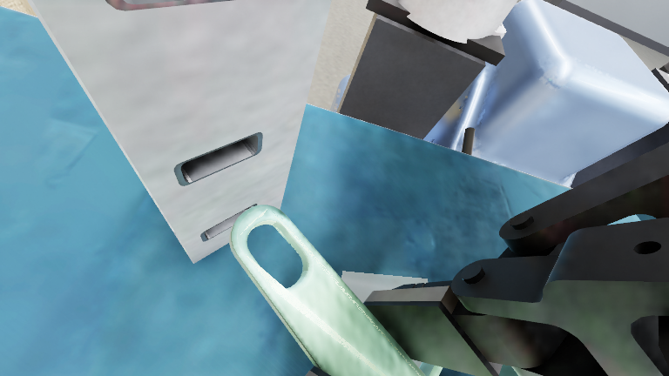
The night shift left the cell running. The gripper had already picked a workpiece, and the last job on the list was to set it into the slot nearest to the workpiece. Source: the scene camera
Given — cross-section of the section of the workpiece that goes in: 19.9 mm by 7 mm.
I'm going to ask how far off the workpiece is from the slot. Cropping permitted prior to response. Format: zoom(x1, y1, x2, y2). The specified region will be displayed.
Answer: zoom(120, 26, 470, 376)
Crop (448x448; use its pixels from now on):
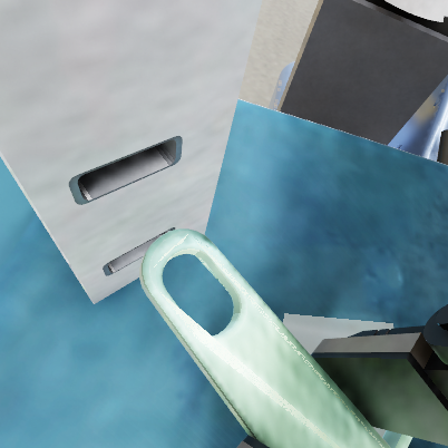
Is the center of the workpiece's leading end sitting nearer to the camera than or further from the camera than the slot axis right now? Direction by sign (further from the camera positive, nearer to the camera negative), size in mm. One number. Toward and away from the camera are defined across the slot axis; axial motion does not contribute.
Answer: +10
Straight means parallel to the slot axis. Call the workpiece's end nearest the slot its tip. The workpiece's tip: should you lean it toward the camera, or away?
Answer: away
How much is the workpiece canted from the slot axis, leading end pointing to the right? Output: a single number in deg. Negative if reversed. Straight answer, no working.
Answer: -1
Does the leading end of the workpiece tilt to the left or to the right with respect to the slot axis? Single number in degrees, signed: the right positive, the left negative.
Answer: -1
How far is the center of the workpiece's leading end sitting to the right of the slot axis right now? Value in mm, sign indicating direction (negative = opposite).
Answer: -4
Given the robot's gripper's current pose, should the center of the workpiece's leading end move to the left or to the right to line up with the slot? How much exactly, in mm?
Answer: 4 mm right
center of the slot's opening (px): (131, 169)
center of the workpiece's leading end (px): (159, 238)
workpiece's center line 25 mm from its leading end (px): (223, 322)
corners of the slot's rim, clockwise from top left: (75, 177), (176, 137), (175, 162), (84, 202)
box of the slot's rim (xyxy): [75, 137, 176, 202]
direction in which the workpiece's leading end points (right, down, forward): [-0.60, -0.80, 0.00]
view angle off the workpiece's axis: 83 degrees
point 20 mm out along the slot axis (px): (182, 238)
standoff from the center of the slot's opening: 13 mm
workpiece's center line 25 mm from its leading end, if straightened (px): (221, 325)
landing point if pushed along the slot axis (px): (130, 196)
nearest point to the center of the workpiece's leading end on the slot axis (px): (164, 214)
